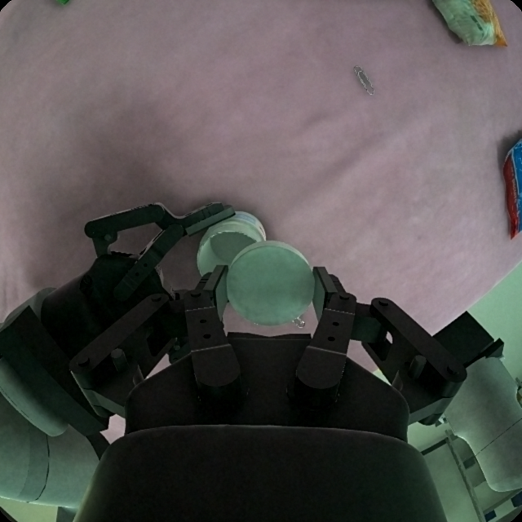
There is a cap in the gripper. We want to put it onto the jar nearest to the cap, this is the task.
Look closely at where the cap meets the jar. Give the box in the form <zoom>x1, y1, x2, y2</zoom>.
<zoom>190, 160, 410, 380</zoom>
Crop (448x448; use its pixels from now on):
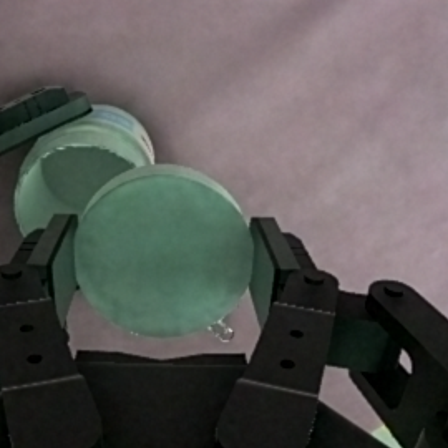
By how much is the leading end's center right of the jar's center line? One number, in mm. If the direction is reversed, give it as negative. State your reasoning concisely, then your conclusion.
Leading end at (162, 245), jar at (81, 208)
Gap along the axis ≈ 7.6 mm
Pushed straight on, it lands at (161, 233)
Its miss has a component of 81.8 px right
Scale that way ≈ 3.05 px/mm
Offset = 81.8 / 3.05 = 26.8 mm
So: +26.8
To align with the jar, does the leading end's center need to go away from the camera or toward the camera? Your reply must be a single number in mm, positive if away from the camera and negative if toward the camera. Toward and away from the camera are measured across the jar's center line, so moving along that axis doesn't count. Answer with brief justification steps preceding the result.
Leading end at (162, 245), jar at (81, 208)
Gap along the axis ≈ 7.6 mm
Pushed straight on, it lands at (161, 233)
Its miss has a component of 20.3 px away from the camera
Scale that way ≈ 2.73 px/mm
Offset = 20.3 / 2.73 = 7.4 mm
So: -7.4
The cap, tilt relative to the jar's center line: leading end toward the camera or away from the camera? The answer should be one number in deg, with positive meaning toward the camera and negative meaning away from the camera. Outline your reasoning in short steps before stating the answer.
Leading end at (162, 245)
10 mm back along its center line: (161, 259)
If it were straight, that would be at (164, 261)
The difference has a component of 2.1 px toward the camera
At about 2.85 px/mm, that's 2.1 / 2.85 = 0.7 mm
Its rear end leans asin(0.7 / 10) = 4° that way, so its leading end points away from the camera
So: -4
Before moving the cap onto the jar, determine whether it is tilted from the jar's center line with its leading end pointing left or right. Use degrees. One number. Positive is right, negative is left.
+4
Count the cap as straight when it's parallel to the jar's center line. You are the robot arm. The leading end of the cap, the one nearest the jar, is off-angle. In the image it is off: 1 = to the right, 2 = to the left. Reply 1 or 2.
1
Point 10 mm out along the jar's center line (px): (78, 222)
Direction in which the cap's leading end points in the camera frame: [0.05, -0.35, 0.94]
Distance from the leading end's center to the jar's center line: 27.8 mm
